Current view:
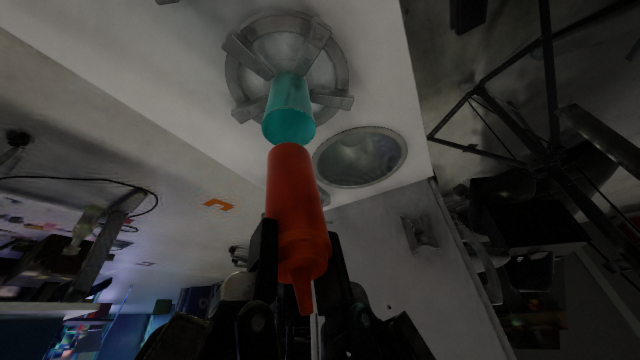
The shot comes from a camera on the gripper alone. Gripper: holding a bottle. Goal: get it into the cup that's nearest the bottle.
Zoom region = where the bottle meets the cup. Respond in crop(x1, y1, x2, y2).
crop(90, 10, 440, 360)
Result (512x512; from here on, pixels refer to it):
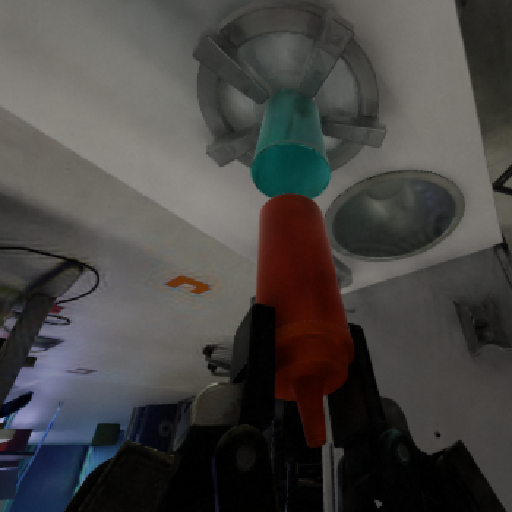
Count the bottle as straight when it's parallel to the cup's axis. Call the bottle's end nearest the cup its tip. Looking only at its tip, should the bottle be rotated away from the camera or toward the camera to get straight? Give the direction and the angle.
Toward the camera, 13°
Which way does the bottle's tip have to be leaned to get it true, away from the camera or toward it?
Toward
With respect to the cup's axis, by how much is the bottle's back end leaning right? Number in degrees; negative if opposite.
1
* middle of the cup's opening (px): [291, 176]
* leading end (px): [291, 219]
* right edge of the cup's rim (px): [328, 178]
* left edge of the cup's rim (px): [252, 174]
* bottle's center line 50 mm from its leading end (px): [292, 289]
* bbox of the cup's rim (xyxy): [252, 144, 328, 202]
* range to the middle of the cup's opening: 19.5 cm
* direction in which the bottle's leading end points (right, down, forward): [-0.11, -0.68, 0.73]
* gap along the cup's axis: 34.5 mm
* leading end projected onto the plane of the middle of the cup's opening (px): [292, 176]
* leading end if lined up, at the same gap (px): [290, 219]
